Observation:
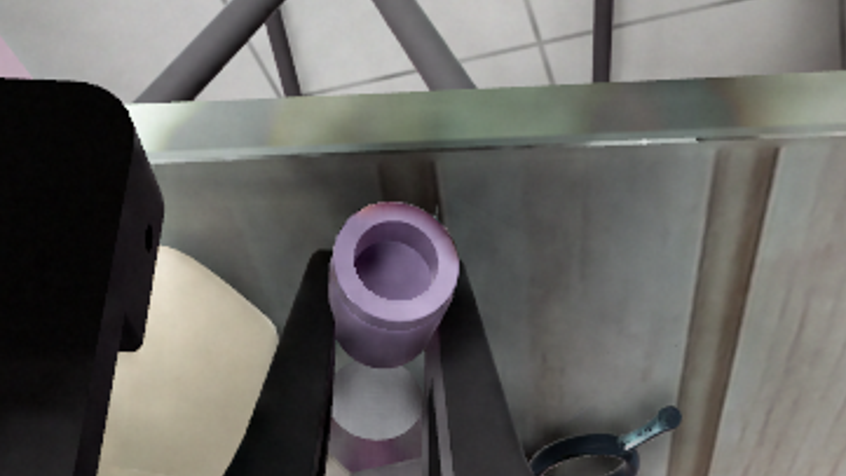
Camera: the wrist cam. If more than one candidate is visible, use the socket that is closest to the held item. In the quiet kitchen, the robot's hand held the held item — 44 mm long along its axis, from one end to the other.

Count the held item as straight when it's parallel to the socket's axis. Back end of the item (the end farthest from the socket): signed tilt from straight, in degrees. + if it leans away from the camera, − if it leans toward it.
-26°
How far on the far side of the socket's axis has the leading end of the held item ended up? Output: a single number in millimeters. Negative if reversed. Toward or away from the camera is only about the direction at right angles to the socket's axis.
2
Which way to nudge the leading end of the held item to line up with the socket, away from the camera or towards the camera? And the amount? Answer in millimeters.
towards, 2 mm
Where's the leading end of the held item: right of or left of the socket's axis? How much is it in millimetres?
0 mm
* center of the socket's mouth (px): (375, 396)
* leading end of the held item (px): (381, 324)
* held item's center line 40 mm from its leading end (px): (394, 266)
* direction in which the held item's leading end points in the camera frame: [-0.06, 0.22, 0.97]
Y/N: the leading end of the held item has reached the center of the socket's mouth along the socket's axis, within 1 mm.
no
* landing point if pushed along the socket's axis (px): (376, 388)
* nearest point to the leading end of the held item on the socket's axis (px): (379, 333)
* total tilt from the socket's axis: 26°
